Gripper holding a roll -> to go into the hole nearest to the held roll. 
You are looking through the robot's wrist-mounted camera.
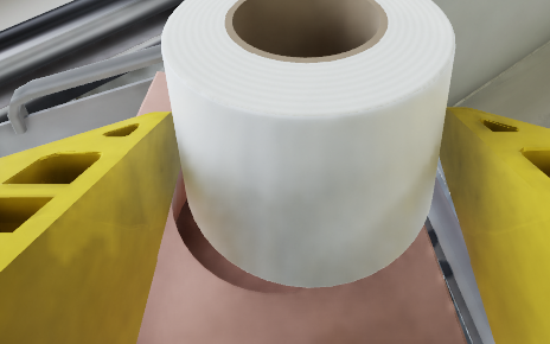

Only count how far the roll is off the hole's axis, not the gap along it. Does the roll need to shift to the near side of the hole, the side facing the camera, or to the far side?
far

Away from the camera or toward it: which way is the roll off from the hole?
toward

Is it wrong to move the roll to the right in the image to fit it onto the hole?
Yes

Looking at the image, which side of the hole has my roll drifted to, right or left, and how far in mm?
Right, 8.9 mm

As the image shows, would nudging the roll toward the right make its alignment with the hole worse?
Yes

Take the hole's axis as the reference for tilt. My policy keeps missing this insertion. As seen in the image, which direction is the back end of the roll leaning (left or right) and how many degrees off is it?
Left, 7 degrees
